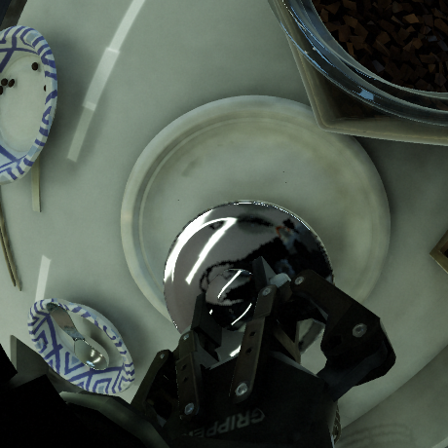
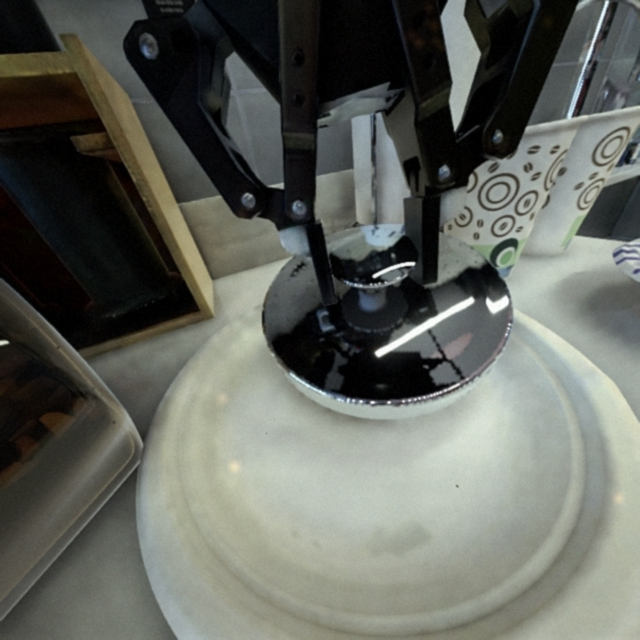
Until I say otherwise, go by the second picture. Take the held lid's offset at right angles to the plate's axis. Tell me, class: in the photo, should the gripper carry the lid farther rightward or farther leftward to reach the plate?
It should carry it farther leftward.
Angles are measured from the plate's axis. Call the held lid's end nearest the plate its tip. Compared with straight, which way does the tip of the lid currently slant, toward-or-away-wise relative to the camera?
Away from the camera
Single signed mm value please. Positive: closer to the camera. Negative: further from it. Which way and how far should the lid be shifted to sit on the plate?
20.8
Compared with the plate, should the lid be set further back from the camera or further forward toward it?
Further forward
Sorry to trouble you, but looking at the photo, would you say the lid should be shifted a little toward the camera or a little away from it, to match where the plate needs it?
toward
